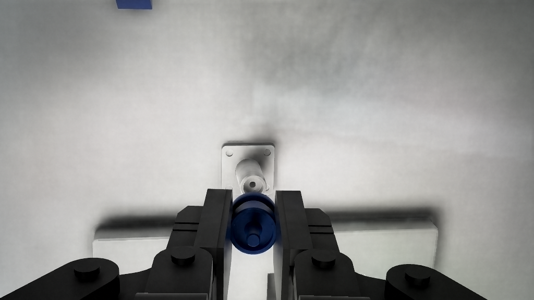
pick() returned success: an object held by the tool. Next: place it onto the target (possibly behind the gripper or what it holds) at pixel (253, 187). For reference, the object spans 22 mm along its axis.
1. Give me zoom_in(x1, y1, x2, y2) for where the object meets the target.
zoom_in(200, 160, 340, 300)
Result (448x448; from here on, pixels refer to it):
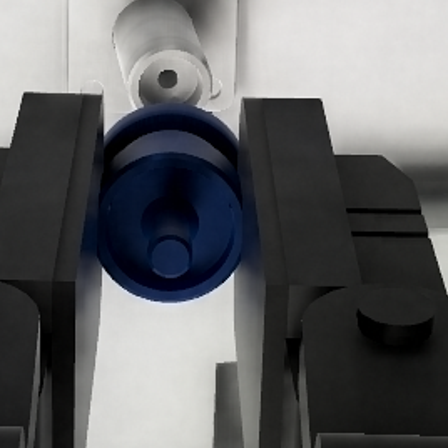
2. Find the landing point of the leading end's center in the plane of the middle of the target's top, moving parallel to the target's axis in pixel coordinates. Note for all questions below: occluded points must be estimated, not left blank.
(152,118)
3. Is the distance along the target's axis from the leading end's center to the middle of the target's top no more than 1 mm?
no
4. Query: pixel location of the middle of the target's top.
(170,87)
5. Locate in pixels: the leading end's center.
(169,177)
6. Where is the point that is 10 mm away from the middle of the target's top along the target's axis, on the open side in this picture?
(183,127)
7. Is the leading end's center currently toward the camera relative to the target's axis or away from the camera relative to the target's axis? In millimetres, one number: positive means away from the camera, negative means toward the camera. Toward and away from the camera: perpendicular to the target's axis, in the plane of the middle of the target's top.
3
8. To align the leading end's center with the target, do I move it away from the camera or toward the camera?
toward
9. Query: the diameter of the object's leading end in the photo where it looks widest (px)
159 px
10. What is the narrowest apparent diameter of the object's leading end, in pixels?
151 px
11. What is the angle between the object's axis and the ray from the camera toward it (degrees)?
17 deg
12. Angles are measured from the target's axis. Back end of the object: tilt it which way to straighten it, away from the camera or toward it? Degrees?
Away from the camera, 9°
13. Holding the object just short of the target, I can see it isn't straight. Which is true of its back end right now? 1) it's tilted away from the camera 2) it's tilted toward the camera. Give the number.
2
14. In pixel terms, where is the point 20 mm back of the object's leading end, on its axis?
(170,250)
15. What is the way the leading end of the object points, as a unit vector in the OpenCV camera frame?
[-0.02, -0.19, 0.98]
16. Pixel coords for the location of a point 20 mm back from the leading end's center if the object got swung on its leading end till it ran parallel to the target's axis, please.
(199,279)
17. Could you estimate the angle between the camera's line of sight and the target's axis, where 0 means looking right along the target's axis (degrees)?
23 deg
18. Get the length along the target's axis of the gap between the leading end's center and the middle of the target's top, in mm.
14 mm
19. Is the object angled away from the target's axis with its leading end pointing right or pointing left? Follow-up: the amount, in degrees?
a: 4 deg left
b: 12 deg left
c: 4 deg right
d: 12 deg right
c
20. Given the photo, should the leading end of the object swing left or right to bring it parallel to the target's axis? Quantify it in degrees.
left, 4 deg
